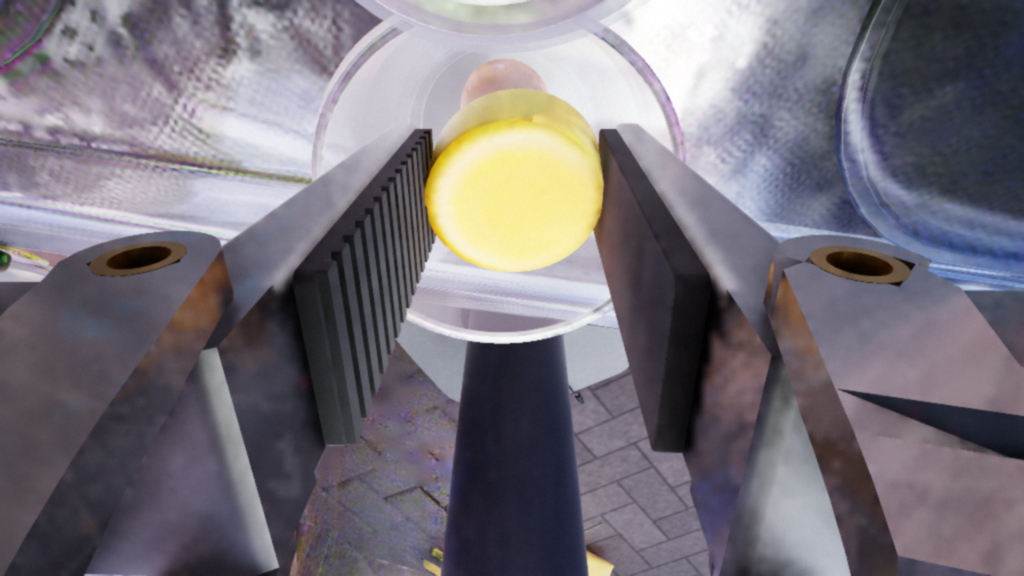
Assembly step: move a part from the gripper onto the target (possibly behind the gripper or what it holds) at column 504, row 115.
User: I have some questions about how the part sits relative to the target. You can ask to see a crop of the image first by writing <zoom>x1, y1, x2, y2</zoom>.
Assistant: <zoom>320, 0, 620, 300</zoom>
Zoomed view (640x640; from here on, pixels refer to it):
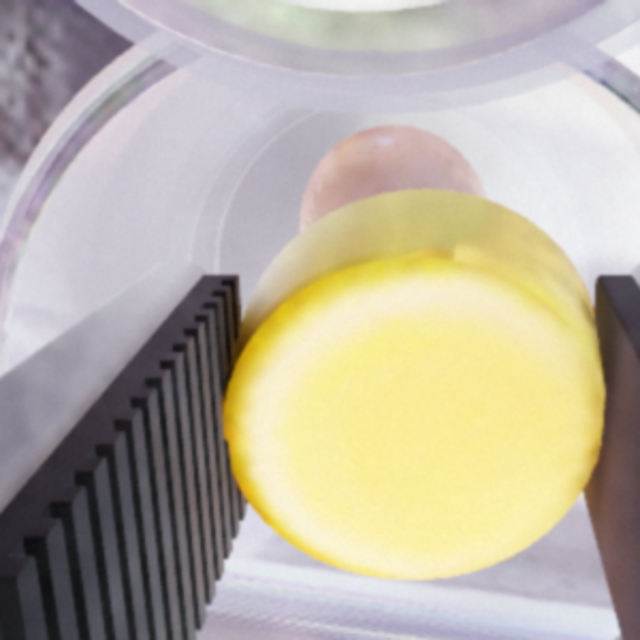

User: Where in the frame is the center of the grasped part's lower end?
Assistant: (416, 354)

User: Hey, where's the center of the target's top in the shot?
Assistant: (392, 247)

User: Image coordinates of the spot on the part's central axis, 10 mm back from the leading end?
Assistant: (416, 413)

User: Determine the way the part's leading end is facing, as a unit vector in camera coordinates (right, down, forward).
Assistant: [0.01, -0.66, 0.75]

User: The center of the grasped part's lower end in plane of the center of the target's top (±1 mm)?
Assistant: no

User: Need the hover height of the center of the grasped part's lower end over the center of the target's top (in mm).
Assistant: 45.0

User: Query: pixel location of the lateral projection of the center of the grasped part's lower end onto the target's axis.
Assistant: (383, 400)

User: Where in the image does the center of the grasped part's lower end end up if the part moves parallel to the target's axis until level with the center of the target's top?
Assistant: (417, 210)

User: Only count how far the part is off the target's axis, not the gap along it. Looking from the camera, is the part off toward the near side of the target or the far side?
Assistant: Near side

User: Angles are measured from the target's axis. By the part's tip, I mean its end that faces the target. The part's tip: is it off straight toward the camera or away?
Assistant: Toward, by 7°.

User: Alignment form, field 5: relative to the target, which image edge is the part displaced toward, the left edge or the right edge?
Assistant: Right edge

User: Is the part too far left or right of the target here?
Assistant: right
